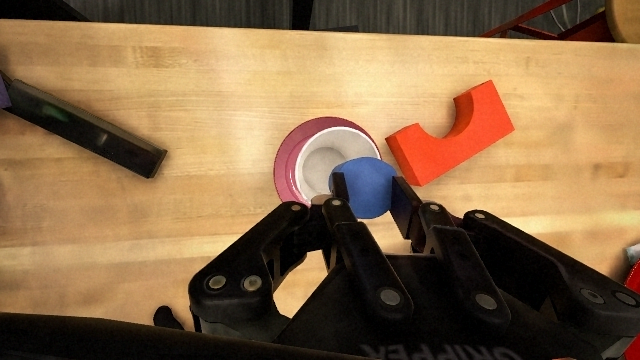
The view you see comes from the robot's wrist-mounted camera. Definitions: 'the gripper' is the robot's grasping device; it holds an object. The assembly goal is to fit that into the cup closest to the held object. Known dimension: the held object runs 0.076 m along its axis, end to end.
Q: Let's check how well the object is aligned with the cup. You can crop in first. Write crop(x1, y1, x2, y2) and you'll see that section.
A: crop(270, 60, 450, 240)
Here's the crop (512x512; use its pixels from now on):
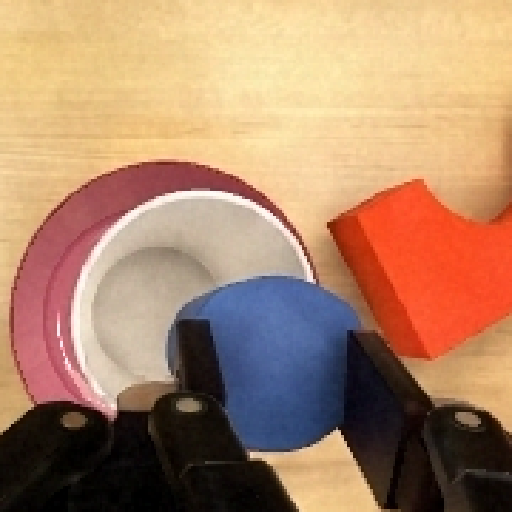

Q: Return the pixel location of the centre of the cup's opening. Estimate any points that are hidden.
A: (196, 313)

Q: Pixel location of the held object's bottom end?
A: (229, 350)

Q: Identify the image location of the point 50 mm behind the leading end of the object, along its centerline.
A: (260, 357)

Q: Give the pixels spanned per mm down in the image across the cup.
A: 3.1

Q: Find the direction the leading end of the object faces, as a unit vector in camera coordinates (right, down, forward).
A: [-0.04, -0.03, 1.00]

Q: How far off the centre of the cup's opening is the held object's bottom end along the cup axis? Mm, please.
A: Can't tell exactly from nearly end-on: roughly 0 to 11 mm. A side view would help.

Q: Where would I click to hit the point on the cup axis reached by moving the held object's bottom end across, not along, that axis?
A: (199, 314)

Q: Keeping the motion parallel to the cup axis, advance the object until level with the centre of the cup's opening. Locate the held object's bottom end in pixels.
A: (225, 349)

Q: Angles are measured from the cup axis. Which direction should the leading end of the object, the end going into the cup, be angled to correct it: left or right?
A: left

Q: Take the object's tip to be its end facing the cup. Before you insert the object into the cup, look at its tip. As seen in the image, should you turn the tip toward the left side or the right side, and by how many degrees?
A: The left side, 5.2 degrees

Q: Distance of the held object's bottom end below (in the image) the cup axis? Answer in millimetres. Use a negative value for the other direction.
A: 11

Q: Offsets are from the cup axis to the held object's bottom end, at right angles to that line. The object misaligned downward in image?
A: Yes

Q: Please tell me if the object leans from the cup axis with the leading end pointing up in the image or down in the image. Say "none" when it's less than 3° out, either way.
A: none
